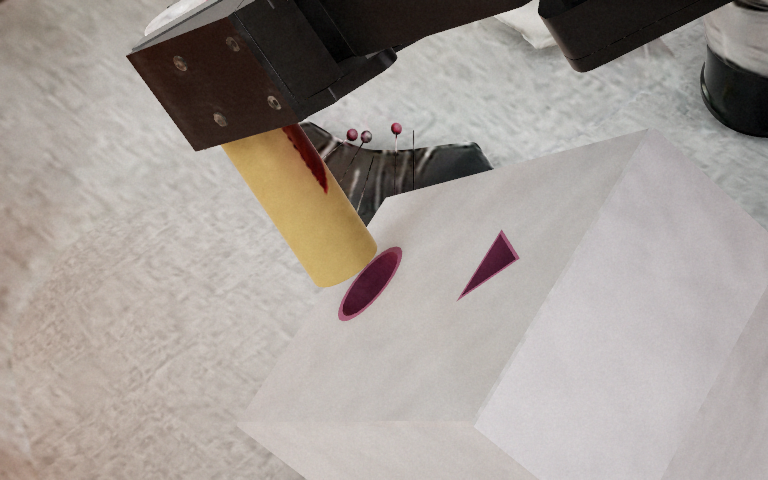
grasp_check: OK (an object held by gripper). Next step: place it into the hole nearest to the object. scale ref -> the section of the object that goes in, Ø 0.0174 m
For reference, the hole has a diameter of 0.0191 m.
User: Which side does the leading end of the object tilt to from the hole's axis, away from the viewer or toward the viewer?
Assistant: away
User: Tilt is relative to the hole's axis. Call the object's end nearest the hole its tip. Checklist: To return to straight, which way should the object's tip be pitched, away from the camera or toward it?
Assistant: The tip should be pitched 5° toward the camera.
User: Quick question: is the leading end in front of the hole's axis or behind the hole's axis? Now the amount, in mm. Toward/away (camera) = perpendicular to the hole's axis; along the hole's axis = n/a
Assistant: 3 mm in front
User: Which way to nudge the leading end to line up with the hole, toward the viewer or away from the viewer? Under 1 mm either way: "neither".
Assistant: away
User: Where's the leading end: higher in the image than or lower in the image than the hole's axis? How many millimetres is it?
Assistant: 0 mm
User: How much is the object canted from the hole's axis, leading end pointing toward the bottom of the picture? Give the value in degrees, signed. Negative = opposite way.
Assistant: 16
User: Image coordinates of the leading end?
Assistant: (346, 264)
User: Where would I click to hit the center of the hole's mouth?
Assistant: (369, 283)
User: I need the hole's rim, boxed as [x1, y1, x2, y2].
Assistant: [342, 251, 397, 315]
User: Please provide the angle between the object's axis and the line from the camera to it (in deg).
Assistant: 69
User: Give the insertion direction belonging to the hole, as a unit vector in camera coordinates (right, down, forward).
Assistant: [0.73, 0.61, 0.30]
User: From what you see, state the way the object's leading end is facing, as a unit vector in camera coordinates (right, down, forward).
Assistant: [0.51, 0.78, 0.37]
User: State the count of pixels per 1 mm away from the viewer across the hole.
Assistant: 1.3
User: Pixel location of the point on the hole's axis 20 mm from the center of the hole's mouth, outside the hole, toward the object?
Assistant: (306, 231)
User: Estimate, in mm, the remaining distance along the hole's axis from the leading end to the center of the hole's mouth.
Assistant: 8 mm
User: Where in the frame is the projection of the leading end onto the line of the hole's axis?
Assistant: (343, 262)
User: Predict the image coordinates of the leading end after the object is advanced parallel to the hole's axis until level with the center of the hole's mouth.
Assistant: (372, 286)
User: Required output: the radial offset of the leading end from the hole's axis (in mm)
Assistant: 3
